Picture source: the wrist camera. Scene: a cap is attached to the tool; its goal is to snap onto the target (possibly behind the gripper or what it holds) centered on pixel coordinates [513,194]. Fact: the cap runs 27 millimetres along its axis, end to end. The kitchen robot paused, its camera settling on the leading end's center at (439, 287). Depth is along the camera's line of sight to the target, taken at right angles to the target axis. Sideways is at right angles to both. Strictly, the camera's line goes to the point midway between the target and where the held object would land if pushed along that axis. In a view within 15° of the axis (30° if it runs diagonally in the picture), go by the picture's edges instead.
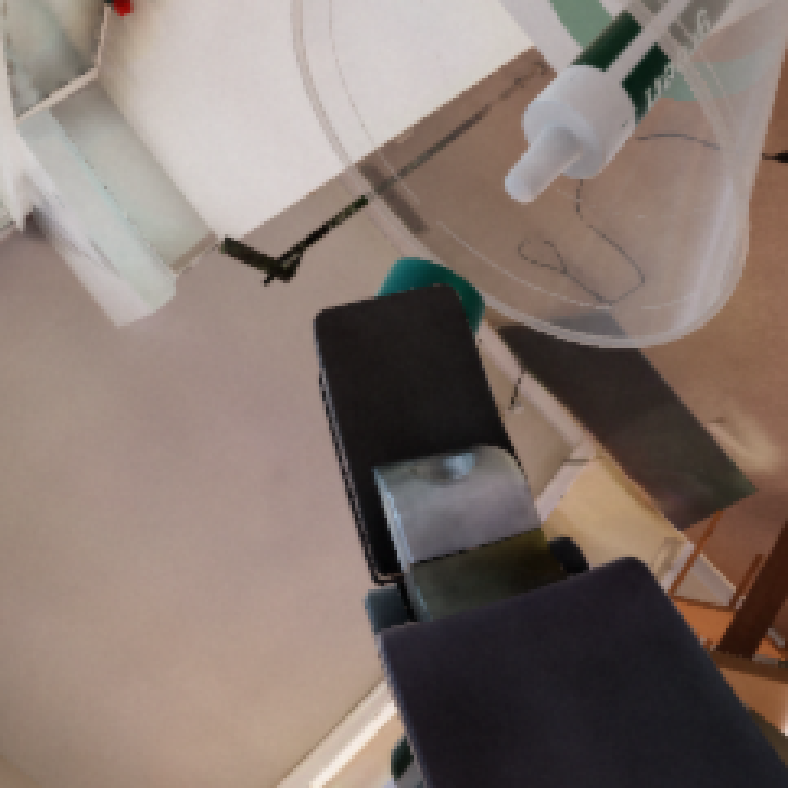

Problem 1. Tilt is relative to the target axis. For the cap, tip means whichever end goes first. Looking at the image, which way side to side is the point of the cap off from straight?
Left
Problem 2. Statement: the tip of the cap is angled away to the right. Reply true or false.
false
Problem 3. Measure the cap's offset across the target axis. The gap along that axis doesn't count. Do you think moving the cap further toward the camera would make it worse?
No
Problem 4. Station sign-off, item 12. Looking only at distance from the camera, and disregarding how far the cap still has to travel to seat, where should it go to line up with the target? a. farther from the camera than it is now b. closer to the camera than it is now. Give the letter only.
b
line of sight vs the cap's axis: 65°
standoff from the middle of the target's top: 18.8 mm
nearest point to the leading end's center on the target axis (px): (445, 268)
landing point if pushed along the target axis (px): (505, 215)
